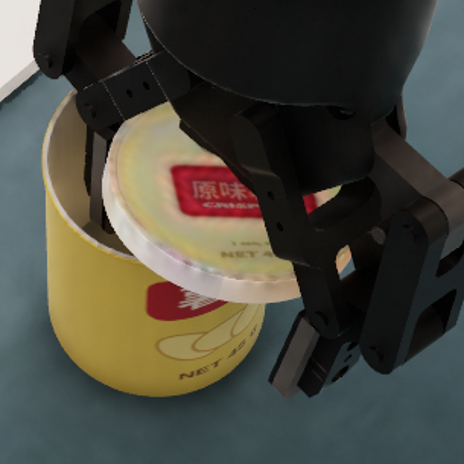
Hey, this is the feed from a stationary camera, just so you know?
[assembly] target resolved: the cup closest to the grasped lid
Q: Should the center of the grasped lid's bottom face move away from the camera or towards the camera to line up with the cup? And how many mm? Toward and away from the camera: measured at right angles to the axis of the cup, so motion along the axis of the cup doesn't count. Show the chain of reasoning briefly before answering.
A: Leading end at [231, 203], cup at [163, 157]
Gap along the axis ≈ 13.2 mm
Pushed straight on, it lands at [229, 227]
Its miss has a component of 64.7 px towards the camera
Scale that way ≈ 3.17 px/mm
Offset = 64.7 / 3.17 = 20.4 mm
Answer: 20.4 mm away

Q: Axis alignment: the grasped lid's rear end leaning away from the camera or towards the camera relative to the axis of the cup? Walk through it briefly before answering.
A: Leading end at [231, 203]
10 mm back along its center line: [239, 178]
If it were straight, that would be at [233, 185]
The difference has a component of 8.1 px away from the camera
At about 3.26 px/mm, that's 8.1 / 3.26 = 2.5 mm
Its rear end leans asin(2.5 / 10) = 14° that way, so its leading end points towards the camera
Answer: away

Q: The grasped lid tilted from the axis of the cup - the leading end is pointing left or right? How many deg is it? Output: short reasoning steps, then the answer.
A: Leading end at [231, 203]
10 mm back along its center line: [239, 178]
If it were straight, that would be at [233, 185]
The difference has a component of 5.7 px right
At about 3.76 px/mm, that's 5.7 / 3.76 = 1.5 mm
Its rear end leans asin(1.5 / 10) = 9° that way, so its leading end points left
Answer: 9° left
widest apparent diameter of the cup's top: 243 px
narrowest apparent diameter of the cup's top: 207 px
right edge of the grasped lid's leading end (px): [359, 225]
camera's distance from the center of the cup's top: 79.3 cm
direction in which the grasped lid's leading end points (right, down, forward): [-0.18, 0.69, 0.71]
